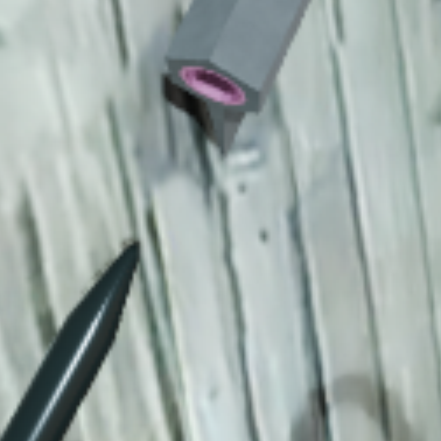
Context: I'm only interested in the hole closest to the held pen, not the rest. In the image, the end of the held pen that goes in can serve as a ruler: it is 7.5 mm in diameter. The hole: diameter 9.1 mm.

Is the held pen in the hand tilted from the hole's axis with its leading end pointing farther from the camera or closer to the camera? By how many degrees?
Closer, 4.4°
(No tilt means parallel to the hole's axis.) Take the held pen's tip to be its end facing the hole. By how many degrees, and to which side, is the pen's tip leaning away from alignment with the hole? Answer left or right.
3.1 degrees, right
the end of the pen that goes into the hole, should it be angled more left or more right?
left
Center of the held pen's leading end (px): [138, 239]
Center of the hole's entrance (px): [212, 86]
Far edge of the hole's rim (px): [208, 95]
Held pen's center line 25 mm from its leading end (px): [51, 402]
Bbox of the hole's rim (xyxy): [184, 69, 240, 102]
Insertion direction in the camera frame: [0.43, -0.89, 0.19]
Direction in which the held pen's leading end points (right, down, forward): [0.48, -0.87, 0.11]
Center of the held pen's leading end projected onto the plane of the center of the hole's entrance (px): [214, 79]
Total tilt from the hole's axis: 5.3°
